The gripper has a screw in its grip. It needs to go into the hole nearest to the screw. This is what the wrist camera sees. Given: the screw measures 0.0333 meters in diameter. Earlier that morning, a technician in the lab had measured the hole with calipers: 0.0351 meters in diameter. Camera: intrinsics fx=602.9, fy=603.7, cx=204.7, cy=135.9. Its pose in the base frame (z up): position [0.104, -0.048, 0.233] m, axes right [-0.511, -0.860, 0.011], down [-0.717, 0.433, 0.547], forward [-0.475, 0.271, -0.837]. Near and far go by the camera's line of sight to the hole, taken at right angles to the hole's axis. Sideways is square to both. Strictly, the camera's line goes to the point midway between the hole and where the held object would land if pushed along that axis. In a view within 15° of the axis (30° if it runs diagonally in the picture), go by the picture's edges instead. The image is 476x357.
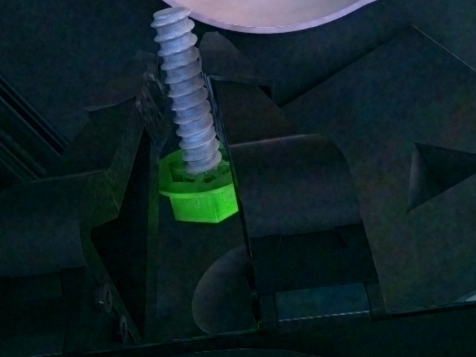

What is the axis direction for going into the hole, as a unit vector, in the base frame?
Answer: [-1.00, -0.03, 0.00]
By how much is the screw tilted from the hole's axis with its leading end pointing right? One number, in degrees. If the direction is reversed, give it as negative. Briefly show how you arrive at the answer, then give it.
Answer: Leading end at (211, 201)
50 mm back along its center line: (177, 45)
If it were straight, that would be at (113, 79)
The difference has a component of 71.4 px right
At about 3.67 px/mm, that's 71.4 / 3.67 = 19.5 mm
Its rear end leans asin(19.5 / 50) = 23° that way, so its leading end points left
Answer: -23
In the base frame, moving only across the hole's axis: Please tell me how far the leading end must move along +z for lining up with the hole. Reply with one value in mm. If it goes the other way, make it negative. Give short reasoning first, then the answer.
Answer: Move right ≈ -10.7 mm, along [0.02, -0.91, -0.41]
Move to the far side ≈ -5.1 mm, along [-0.01, 0.41, -0.91]
z: -10.7 × -0.41 + -5.1 × -0.91 = 9.0 mm
Answer: +9.0
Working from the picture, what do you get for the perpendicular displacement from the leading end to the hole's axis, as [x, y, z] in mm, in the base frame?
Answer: [-0.2, 7.6, 9.1]
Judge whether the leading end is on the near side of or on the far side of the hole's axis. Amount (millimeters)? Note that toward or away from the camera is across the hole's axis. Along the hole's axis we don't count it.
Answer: 5.1 mm to the far side
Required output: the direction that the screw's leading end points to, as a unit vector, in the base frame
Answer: [-0.93, 0.33, 0.17]
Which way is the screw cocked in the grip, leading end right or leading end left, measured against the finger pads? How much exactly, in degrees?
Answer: 1 deg right
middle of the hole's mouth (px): (237, 286)
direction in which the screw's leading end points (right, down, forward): [0.19, 0.90, 0.39]
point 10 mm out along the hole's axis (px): (221, 267)
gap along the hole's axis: 27.8 mm
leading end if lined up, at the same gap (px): (190, 231)
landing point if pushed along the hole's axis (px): (256, 256)
